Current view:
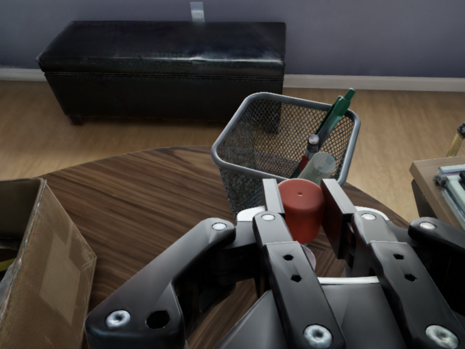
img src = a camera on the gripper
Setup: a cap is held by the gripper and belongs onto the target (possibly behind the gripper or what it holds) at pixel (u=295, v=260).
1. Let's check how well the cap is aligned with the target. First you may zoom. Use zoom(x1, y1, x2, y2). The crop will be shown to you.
zoom(220, 180, 380, 340)
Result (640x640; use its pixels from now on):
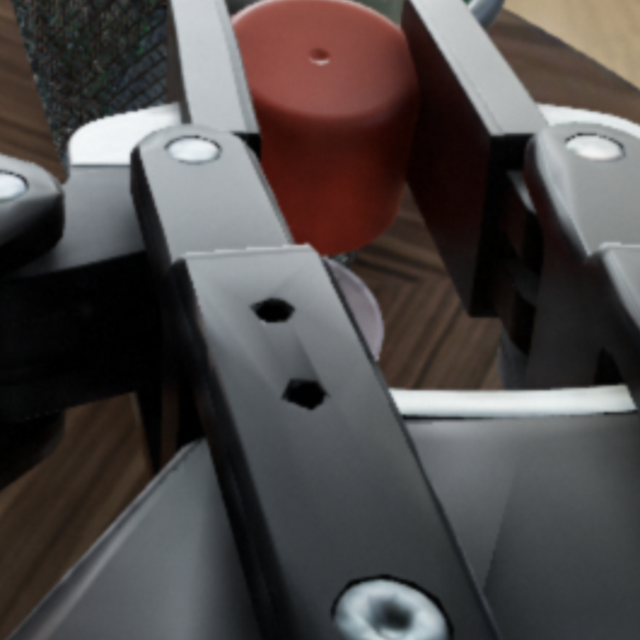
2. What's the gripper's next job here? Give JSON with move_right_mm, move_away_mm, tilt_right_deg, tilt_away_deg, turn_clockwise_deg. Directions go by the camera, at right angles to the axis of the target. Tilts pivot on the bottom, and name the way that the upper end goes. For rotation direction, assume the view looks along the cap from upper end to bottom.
{"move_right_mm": 4.3, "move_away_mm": -0.4, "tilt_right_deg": 1, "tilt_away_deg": -9, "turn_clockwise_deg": 0}
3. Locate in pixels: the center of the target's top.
(303, 320)
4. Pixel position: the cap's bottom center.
(299, 179)
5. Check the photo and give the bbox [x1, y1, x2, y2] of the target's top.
[225, 252, 383, 395]
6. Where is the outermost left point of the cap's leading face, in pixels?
(201, 158)
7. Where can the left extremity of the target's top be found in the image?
(225, 301)
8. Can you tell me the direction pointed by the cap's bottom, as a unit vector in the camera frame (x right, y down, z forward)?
[0.00, 0.78, 0.62]
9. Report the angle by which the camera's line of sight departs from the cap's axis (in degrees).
44 degrees
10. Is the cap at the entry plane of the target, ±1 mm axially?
No
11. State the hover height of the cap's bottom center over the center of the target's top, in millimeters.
34 mm
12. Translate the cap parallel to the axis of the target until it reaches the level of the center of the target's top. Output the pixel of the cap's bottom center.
(275, 311)
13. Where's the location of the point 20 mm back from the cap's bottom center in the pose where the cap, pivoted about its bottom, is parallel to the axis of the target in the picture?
(316, 83)
